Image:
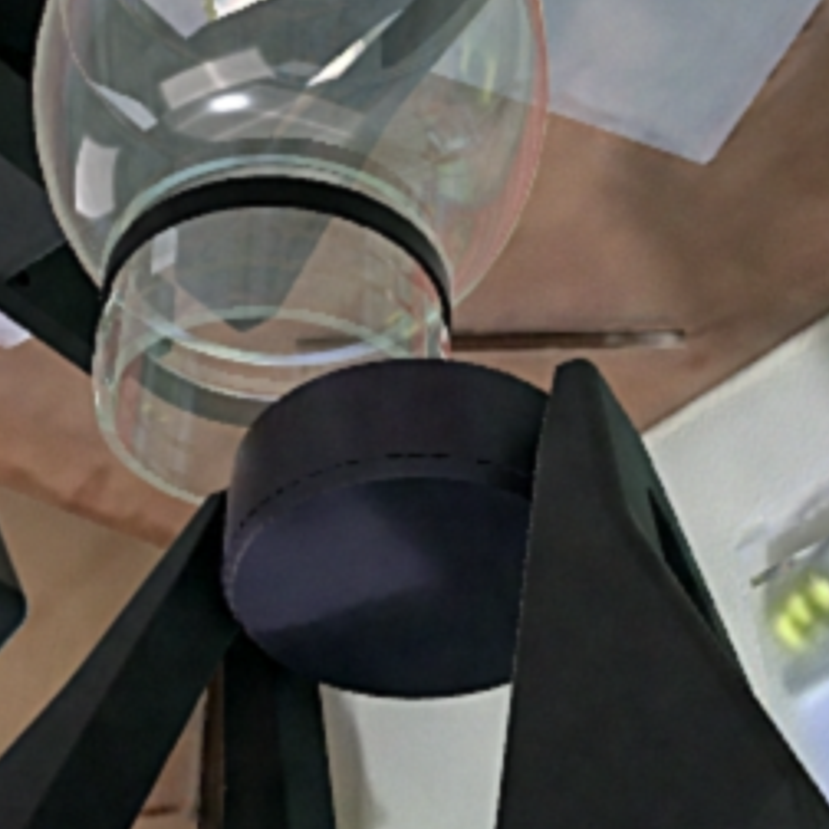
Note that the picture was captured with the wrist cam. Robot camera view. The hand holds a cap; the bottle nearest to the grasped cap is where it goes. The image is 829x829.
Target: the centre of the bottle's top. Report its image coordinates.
[268, 421]

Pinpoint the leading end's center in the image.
[416, 491]

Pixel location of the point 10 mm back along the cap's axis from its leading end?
[417, 567]

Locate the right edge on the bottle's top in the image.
[444, 426]

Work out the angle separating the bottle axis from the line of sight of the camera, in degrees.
54°

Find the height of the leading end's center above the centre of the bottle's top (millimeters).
6 mm

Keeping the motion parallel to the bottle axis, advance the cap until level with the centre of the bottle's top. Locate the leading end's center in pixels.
[415, 442]

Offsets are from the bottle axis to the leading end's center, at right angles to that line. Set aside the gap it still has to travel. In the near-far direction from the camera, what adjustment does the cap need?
Move it nearer the camera.

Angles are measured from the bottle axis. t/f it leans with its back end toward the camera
true

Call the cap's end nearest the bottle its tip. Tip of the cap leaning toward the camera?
No

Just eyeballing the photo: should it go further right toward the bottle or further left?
It should go further left.

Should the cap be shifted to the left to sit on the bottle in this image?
Yes
